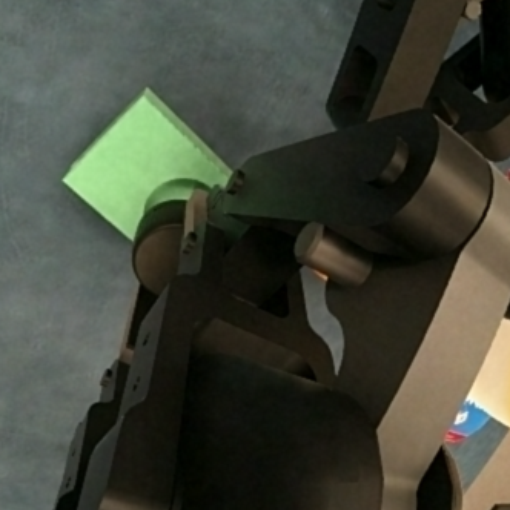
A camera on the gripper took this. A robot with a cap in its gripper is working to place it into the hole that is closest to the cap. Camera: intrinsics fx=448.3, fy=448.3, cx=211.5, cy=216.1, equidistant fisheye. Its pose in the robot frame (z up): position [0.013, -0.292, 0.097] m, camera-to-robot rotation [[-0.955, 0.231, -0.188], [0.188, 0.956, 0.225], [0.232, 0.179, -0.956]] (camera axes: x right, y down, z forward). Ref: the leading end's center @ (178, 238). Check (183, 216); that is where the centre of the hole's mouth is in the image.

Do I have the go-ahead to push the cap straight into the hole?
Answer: Not yet. Shift the cap 2.0 mm to the right and 1.7 mm away from the viewer. Then push it straight in.
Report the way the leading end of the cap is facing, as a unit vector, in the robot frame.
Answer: [-0.22, -0.22, -0.95]
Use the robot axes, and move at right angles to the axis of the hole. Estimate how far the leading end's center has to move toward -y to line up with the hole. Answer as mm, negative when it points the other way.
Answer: -2.0
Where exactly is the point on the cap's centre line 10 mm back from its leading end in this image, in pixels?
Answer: (177, 253)
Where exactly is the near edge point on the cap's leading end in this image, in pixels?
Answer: (177, 198)
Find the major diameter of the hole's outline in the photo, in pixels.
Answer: 81 px
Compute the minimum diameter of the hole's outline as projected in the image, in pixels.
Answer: 73 px
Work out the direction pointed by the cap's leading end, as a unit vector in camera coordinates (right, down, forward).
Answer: [-0.05, -0.43, 0.90]
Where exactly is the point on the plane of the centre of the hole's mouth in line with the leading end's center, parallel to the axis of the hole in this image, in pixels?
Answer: (178, 212)
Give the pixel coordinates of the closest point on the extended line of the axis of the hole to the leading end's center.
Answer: (184, 242)
